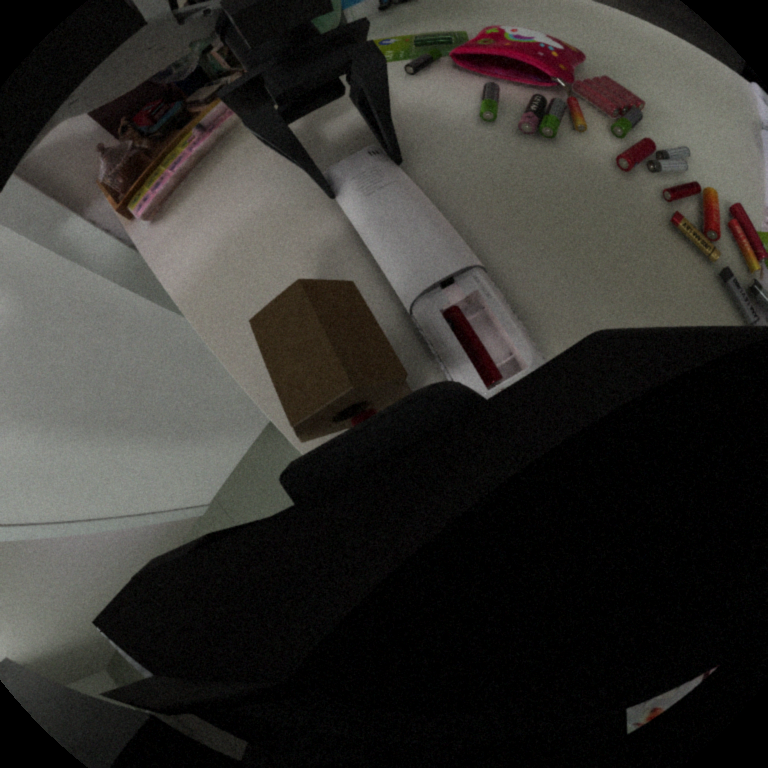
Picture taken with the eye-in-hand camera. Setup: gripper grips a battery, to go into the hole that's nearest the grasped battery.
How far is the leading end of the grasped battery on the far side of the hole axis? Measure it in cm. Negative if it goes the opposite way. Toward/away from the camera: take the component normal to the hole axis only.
-0.2

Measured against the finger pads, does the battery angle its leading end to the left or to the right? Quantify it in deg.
Unclear from this view: somewhere between 22 degrees left and 23 degrees right. I'd look again from closer, or from another side.

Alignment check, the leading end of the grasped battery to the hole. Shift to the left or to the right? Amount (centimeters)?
Left, 0.3 cm

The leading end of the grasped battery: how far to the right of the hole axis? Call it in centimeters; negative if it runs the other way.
0.3

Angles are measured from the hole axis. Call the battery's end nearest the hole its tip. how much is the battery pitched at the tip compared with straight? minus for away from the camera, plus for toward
-4°

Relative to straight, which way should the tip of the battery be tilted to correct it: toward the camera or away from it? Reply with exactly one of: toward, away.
toward

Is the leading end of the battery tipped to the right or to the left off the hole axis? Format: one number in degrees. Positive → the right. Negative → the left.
0
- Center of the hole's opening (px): (351, 411)
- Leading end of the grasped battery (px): (362, 414)
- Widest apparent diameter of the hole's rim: 43 px
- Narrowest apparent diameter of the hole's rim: 11 px
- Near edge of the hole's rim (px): (348, 406)
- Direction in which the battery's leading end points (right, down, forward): [-0.46, -0.82, 0.34]
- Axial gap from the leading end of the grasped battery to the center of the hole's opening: 0.3 cm
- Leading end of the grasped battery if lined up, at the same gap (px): (355, 420)
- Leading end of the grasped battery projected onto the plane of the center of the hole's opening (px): (358, 406)
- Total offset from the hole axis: 0.4 cm
